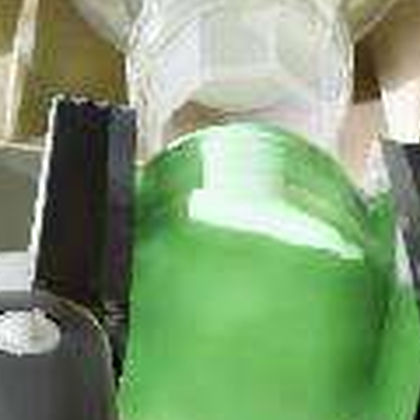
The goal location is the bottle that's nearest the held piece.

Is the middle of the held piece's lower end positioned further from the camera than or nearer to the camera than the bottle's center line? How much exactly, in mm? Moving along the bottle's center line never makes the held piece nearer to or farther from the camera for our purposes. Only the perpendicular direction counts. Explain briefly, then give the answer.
Leading end at [238, 249], bottle at [243, 151]
Gap along the axis ≈ 14.8 mm
Pushed straight on, it lands at [236, 171]
Its miss has a component of 19.3 px further from the camera
Scale that way ≈ 8.91 px/mm
Offset = 19.3 / 8.91 = 2.2 mm
So: further, 2.2 mm

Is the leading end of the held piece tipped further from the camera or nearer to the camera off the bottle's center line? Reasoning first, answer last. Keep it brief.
If it were straight, the held piece would be seen about 31° from end-on
It's seen about 26° from end-on
Its back end leans 31 - 26 = 5° nearer to the camera, so its leading end points further from the camera
So: further

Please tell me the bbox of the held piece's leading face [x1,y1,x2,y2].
[102, 122, 373, 372]

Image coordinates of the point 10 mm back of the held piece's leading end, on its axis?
[244, 301]

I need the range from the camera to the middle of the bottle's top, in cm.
18.3 cm

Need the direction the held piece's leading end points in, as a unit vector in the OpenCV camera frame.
[-0.11, -0.21, 0.97]

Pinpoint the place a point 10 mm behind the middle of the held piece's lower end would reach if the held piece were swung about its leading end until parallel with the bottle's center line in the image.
[240, 310]

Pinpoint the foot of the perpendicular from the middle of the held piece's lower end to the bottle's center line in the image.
[245, 228]

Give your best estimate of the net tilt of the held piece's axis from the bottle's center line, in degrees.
5 degrees
